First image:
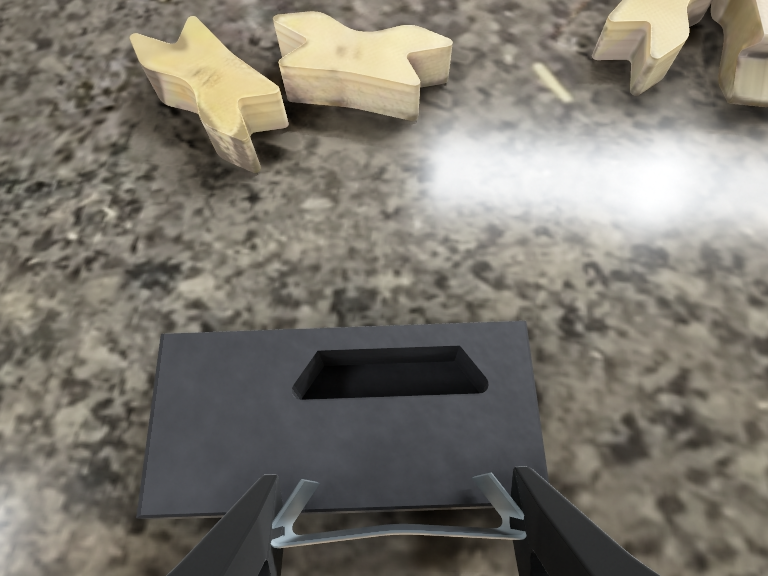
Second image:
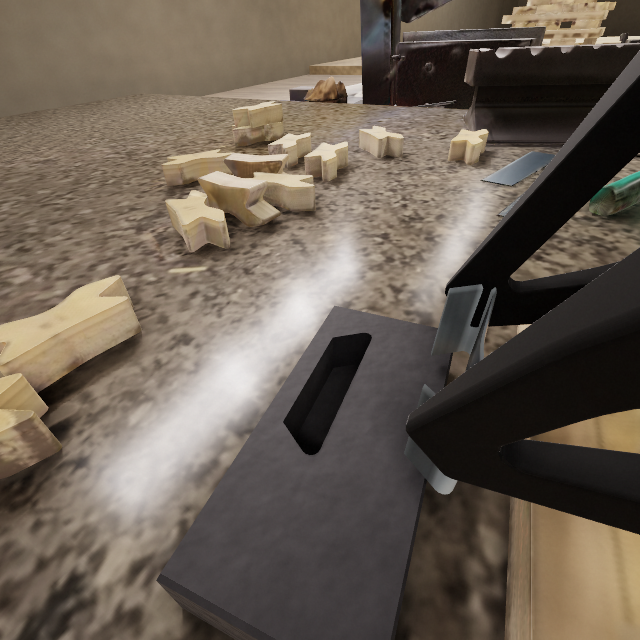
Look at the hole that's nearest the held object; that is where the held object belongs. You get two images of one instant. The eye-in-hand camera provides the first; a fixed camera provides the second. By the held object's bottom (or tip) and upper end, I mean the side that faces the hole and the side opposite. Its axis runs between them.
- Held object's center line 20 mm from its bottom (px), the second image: (461,347)
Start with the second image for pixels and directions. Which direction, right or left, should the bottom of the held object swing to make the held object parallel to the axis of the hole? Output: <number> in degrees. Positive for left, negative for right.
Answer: -3
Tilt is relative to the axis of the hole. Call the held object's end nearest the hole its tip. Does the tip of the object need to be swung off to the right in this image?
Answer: Yes.
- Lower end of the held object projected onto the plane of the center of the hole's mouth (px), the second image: (439,410)
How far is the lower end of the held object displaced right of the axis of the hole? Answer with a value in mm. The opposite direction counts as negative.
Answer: 30.2
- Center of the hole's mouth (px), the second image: (329,380)
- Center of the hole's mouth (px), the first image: (389,371)
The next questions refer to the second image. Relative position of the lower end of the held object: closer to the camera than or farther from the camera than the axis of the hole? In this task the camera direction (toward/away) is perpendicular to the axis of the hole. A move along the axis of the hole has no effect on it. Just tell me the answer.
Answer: Closer
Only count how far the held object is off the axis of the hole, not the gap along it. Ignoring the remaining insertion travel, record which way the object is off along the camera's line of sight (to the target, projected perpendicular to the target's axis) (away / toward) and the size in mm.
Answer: Toward, 5.4 mm
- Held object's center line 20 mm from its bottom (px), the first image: (397,508)
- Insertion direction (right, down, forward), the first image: [0.02, 0.40, 0.92]
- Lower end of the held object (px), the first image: (396,506)
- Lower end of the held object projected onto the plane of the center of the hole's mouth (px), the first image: (396,507)
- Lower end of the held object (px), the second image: (441,404)
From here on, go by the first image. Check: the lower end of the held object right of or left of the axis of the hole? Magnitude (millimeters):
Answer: Right, 1.4 mm
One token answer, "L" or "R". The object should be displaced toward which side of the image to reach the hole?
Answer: L
